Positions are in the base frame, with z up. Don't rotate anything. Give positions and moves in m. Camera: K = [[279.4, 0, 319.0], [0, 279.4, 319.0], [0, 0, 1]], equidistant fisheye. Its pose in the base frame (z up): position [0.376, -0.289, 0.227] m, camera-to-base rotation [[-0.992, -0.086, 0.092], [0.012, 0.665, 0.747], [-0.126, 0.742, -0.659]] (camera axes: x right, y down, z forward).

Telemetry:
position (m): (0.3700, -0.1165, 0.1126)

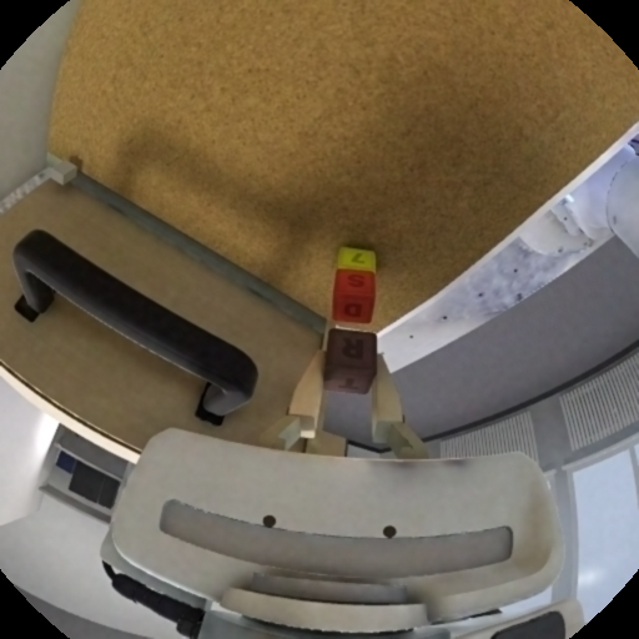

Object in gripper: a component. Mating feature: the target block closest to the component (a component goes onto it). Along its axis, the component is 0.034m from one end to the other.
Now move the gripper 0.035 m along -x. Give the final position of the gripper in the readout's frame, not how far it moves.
(0.3350, -0.1165, 0.1126)
